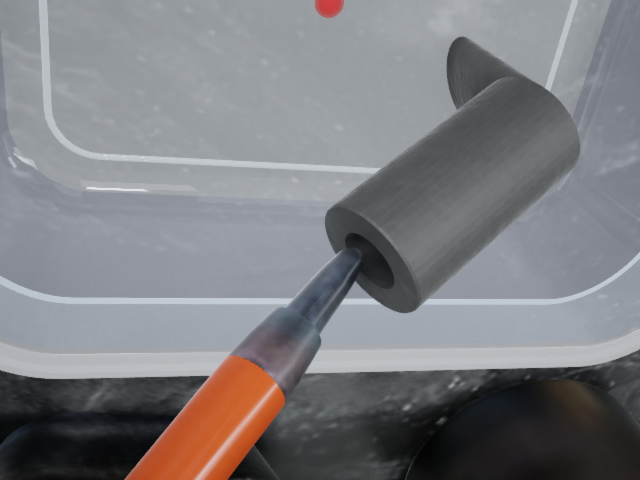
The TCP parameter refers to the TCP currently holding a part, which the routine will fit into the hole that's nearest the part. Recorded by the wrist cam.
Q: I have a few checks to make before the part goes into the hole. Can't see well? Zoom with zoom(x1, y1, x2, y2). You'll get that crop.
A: zoom(150, 160, 440, 450)
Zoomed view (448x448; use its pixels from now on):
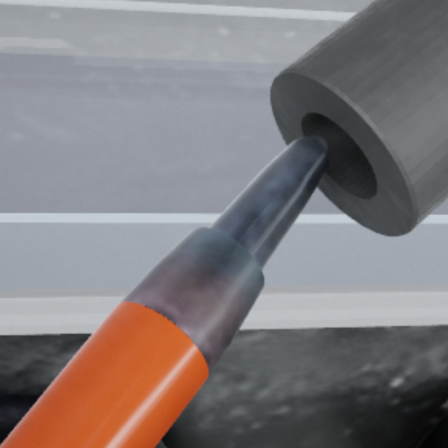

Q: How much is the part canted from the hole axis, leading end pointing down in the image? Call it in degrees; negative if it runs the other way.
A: -10

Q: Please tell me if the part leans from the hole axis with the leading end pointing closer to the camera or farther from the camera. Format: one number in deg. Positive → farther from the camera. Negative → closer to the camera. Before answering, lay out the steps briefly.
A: If it were straight, the part would be seen about 67° from end-on
It's seen about 54° from end-on
Its tail end leans 67 - 54 = 13° closer to the camera, so its leading end points farther from the camera
=> 13

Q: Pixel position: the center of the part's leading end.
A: (320, 141)

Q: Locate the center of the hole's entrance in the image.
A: (338, 156)

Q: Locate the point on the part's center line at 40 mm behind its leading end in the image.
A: (141, 367)

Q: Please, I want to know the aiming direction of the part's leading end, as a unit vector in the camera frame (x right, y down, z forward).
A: [0.53, -0.63, 0.57]

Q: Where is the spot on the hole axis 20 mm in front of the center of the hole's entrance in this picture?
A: (228, 247)

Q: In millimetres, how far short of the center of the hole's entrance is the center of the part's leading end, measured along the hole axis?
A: 1.3 mm

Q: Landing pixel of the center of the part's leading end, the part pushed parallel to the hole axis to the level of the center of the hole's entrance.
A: (327, 136)
